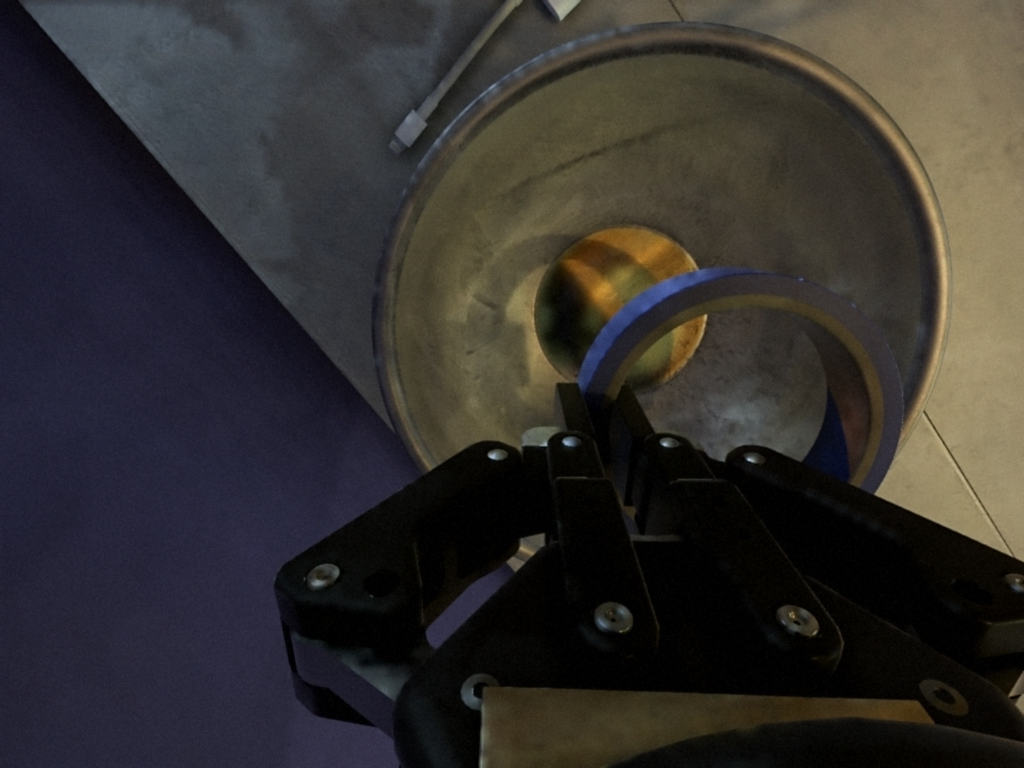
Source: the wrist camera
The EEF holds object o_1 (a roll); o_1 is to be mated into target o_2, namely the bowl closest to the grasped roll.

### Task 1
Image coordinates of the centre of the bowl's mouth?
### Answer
(651, 346)
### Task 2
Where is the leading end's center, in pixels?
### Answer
(712, 408)
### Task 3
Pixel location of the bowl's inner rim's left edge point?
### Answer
(385, 343)
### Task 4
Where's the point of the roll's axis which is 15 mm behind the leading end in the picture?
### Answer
(727, 423)
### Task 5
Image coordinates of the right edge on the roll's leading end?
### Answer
(854, 410)
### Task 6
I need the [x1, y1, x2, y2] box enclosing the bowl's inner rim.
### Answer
[385, 41, 937, 575]
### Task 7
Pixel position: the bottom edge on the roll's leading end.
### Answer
(698, 530)
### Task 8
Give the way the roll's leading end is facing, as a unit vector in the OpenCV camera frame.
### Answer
[0.05, -0.28, 0.96]
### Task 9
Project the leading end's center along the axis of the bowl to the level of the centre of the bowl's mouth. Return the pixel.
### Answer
(704, 400)
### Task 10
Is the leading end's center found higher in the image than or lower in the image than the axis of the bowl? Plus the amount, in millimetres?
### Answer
19.4 mm lower
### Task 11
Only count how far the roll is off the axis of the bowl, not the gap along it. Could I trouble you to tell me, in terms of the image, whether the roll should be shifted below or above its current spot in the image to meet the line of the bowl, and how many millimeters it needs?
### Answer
Above, 19.4 mm
